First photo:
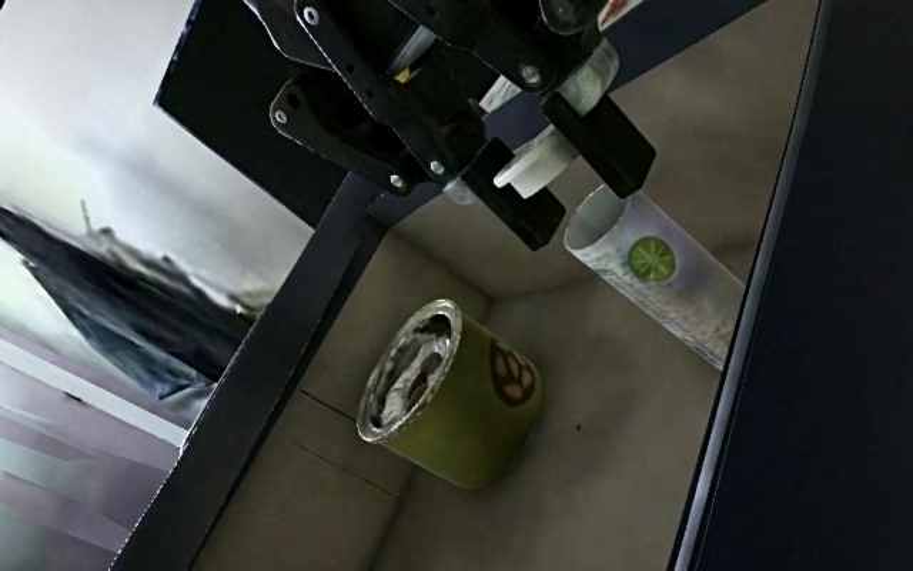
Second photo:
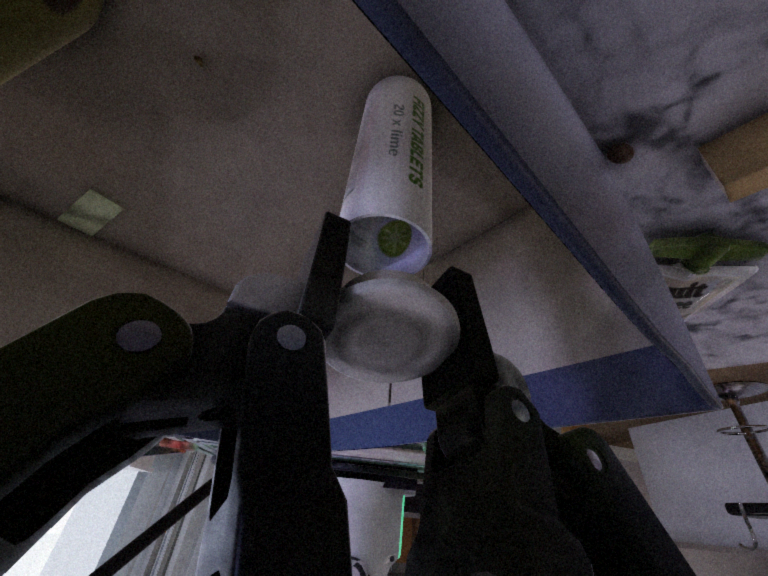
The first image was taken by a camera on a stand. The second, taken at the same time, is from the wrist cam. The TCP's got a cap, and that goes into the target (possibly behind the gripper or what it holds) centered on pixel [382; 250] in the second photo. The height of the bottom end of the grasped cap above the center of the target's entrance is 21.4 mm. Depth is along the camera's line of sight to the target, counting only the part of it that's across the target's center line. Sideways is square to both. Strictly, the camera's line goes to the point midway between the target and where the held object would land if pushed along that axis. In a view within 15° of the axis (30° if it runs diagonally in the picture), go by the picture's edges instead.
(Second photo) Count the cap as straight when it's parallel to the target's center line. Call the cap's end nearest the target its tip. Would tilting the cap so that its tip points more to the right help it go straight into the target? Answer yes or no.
yes
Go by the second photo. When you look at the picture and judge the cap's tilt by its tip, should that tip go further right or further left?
The tip should go further right.
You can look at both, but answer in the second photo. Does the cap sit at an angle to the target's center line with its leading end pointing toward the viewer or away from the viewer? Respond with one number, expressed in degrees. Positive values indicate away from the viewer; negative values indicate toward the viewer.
+16
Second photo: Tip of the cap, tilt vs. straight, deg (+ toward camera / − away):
-16°
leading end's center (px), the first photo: x=556, y=169
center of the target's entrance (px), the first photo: x=596, y=215
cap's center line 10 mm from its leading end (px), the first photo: x=536, y=145
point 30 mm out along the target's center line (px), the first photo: x=531, y=159
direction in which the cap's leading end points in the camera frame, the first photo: [0.67, 0.73, 0.15]
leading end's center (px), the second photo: x=386, y=311
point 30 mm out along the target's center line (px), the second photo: x=372, y=340
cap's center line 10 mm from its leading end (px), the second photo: x=387, y=339
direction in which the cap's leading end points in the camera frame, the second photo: [-0.02, -0.64, 0.77]
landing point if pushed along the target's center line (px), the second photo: x=391, y=250
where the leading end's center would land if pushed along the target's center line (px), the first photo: x=602, y=208
